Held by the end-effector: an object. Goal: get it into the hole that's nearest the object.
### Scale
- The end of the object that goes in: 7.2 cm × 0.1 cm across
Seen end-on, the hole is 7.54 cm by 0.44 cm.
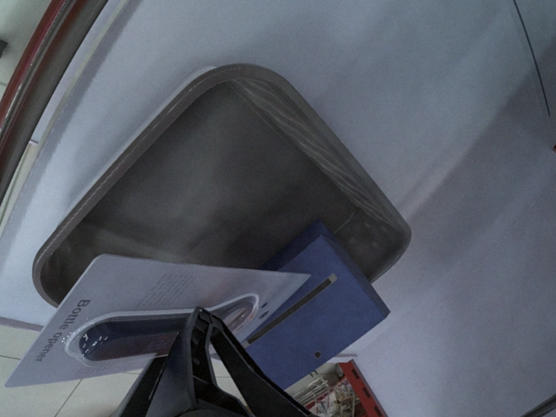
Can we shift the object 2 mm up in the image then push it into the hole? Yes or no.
No. That move goes the wrong way. Tilt the object's tail end 4 degrees towards the camera, pivoting on its leading end. Twist it 5 degrees clockwise, as seen from its tail end. Shift the object 2 mm down in the image. Then push it straight in.
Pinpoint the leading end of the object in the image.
[271, 313]
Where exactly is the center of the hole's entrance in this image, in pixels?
[288, 313]
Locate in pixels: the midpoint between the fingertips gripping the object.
[193, 335]
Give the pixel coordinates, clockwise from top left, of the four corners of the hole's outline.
[246, 339], [328, 277], [332, 282], [249, 344]
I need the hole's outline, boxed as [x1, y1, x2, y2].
[246, 277, 332, 344]
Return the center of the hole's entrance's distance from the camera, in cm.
28.1 cm
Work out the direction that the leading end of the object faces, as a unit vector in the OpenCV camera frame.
[0.49, 0.22, 0.84]
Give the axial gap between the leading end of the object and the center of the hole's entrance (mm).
32 mm
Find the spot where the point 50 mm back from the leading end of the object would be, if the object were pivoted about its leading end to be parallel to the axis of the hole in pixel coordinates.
[238, 319]
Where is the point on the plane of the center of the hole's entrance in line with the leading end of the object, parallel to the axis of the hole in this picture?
[287, 310]
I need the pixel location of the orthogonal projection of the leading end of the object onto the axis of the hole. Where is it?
[272, 316]
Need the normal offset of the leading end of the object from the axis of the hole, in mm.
2 mm
